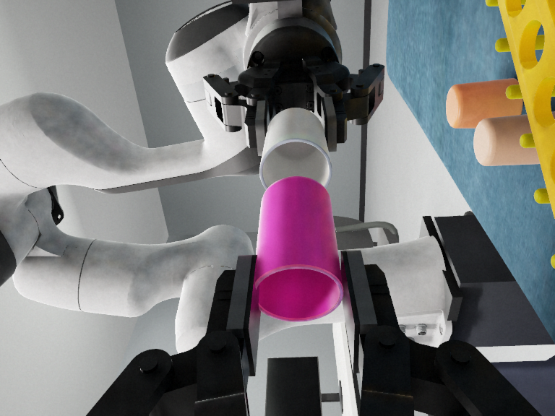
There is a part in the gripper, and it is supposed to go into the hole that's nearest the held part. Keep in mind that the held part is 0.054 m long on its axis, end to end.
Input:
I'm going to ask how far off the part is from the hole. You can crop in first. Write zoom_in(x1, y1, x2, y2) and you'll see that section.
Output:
zoom_in(110, 60, 420, 370)
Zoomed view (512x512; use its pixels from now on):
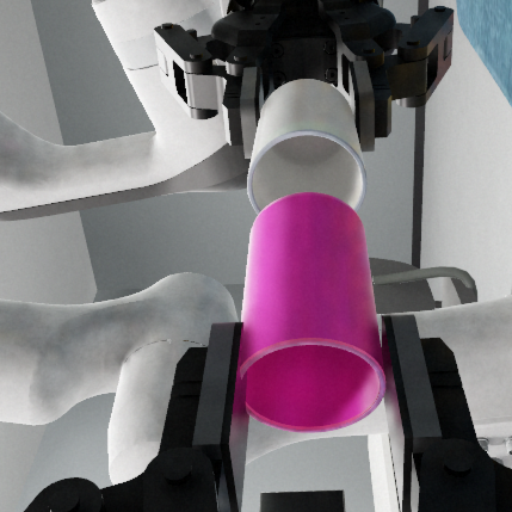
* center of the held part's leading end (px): [307, 228]
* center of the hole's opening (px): [307, 186]
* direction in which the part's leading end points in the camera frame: [0.00, -0.68, 0.73]
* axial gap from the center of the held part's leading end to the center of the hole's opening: 31.4 mm
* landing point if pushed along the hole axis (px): [305, 175]
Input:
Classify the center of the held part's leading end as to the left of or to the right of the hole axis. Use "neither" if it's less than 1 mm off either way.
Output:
neither
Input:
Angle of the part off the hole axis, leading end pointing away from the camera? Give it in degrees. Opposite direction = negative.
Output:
-11
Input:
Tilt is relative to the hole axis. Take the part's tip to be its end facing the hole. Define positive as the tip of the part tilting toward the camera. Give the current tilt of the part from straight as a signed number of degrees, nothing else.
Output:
11
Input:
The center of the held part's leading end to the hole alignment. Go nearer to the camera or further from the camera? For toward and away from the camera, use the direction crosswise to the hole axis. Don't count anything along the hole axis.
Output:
further
